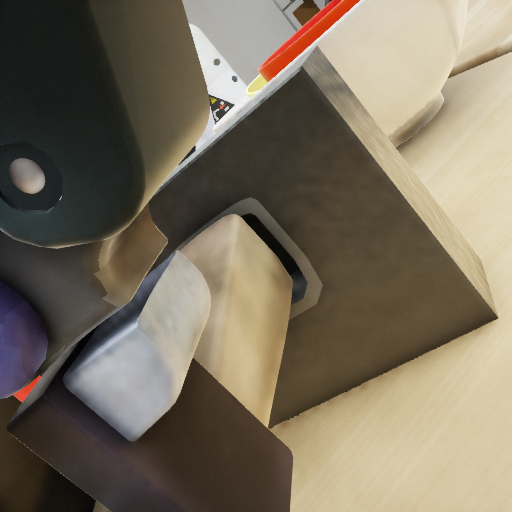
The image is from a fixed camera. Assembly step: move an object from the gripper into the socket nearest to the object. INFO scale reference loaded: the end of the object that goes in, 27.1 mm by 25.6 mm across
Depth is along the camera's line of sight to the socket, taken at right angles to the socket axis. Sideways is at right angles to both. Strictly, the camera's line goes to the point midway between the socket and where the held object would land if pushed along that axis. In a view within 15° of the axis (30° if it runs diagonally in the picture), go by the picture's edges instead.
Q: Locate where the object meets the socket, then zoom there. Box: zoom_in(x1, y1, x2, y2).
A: zoom_in(110, 110, 410, 410)
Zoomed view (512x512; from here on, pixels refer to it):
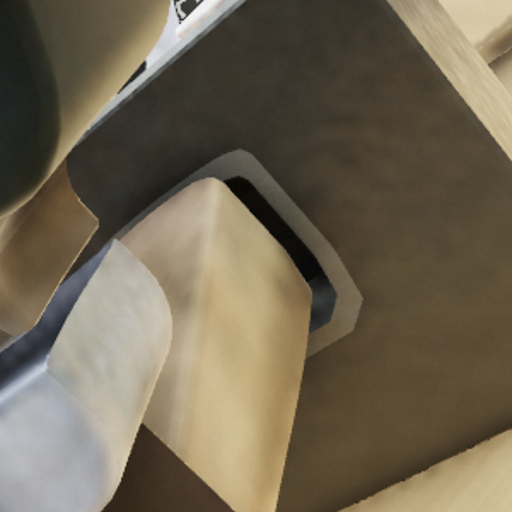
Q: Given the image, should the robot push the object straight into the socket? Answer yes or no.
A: No. Swing the object's rear end 2.3 degrees to the left and 3.5 degrees further from the camera, pivoting on its leading end. Shift the object 3.4 mm to the right and 1.8 mm further from the camera. Then guide it straight in.
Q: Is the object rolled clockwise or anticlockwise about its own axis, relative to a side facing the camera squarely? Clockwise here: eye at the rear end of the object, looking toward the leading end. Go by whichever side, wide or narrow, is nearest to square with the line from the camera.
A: clockwise
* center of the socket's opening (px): (233, 281)
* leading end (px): (215, 267)
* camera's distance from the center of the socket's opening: 14.6 cm
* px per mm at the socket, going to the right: 6.4
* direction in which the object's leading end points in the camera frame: [0.15, -0.44, 0.88]
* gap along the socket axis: 1.4 mm
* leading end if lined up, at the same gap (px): (231, 285)
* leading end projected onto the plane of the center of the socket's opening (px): (218, 263)
